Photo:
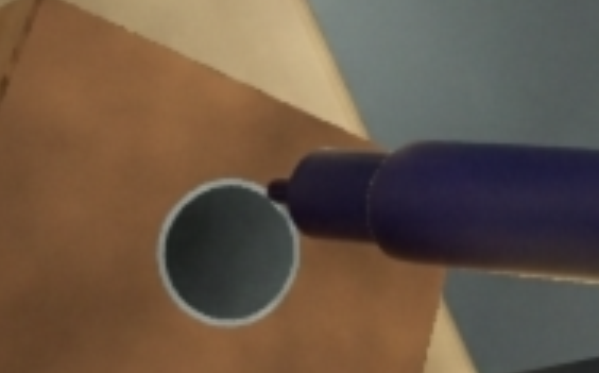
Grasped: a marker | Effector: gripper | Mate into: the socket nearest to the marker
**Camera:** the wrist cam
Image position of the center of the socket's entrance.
[231, 252]

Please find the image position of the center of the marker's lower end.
[270, 189]

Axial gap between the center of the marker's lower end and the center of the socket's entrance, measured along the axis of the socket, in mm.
11.9 mm

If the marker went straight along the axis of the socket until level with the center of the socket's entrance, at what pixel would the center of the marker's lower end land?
[207, 206]

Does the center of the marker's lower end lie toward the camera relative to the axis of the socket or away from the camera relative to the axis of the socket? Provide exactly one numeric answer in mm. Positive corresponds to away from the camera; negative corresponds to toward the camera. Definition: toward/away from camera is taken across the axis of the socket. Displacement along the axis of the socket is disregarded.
-1.3

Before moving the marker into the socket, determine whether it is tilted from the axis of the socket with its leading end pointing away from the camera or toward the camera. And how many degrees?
toward, 7.0°

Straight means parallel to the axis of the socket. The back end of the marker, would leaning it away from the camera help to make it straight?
No

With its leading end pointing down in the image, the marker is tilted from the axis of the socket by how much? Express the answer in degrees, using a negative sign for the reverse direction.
-13.7

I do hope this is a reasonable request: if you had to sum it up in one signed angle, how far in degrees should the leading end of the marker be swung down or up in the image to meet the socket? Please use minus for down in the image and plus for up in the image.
-13.7°
